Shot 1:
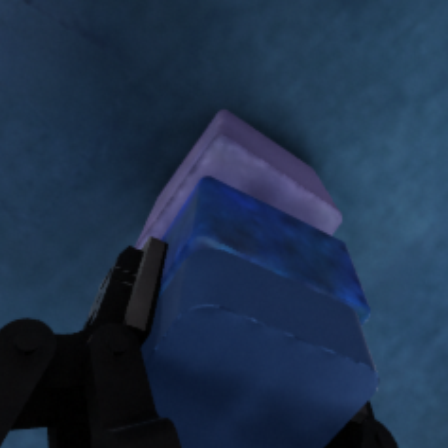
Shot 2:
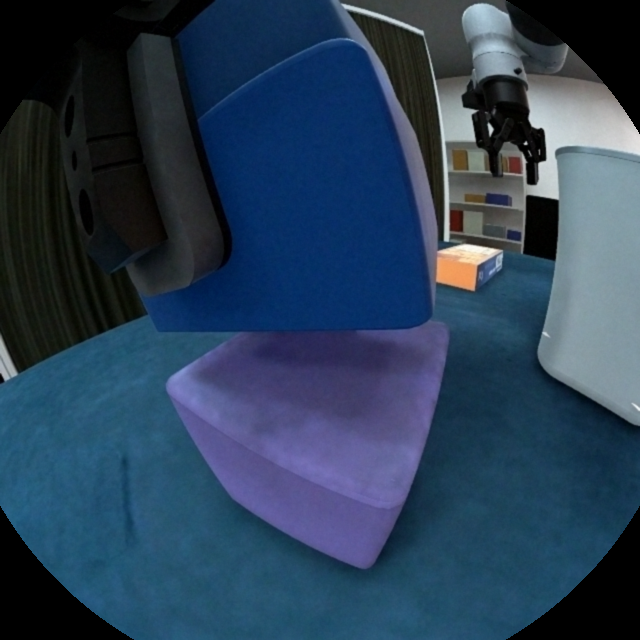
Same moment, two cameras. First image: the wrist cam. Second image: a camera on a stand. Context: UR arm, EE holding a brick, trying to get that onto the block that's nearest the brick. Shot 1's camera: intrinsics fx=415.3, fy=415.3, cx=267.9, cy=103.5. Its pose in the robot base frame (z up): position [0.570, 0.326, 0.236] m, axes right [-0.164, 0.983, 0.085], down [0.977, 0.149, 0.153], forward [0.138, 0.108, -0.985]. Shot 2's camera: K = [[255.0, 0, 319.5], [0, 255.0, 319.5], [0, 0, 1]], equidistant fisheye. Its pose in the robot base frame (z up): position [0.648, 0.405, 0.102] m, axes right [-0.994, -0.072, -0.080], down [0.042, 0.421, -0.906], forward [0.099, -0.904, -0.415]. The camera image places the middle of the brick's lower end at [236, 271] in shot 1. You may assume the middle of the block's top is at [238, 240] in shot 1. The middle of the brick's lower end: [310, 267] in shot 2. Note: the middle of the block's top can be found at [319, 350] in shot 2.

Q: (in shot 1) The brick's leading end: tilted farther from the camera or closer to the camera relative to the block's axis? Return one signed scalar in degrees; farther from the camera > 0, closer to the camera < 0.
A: -11
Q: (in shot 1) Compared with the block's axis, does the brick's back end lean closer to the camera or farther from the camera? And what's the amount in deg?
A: Farther, 11 degrees
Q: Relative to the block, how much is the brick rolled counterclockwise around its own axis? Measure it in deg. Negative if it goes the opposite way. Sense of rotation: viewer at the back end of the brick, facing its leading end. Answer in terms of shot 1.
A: 4
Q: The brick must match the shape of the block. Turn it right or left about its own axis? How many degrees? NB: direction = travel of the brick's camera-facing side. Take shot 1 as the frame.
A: Right, 4 degrees
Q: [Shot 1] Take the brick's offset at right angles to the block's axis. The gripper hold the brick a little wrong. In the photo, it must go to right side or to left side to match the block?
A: Right side
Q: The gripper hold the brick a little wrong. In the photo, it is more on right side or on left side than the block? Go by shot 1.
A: Left side
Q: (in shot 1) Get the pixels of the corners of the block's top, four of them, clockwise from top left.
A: [218, 135], [344, 219], [256, 337], [128, 262]
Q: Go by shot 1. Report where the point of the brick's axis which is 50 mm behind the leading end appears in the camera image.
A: [237, 404]
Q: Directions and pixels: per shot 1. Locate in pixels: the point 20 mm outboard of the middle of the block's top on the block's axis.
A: [239, 265]
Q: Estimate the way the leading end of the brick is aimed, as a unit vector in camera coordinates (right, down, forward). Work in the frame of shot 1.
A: [-0.08, -0.35, 0.94]
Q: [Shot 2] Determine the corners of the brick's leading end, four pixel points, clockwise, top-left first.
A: [153, 332], [280, 253], [437, 226], [433, 330]
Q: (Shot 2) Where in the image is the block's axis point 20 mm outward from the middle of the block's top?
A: [312, 284]
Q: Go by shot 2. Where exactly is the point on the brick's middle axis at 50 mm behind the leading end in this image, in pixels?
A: [255, 92]
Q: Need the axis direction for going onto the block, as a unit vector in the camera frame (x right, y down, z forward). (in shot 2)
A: [0.08, 0.91, 0.42]
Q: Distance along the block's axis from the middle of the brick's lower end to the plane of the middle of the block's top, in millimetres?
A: 24.2 mm
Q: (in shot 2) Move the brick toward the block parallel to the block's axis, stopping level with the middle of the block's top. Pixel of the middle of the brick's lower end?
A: [318, 348]
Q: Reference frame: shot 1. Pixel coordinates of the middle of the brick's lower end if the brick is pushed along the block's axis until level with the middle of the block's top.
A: [235, 241]
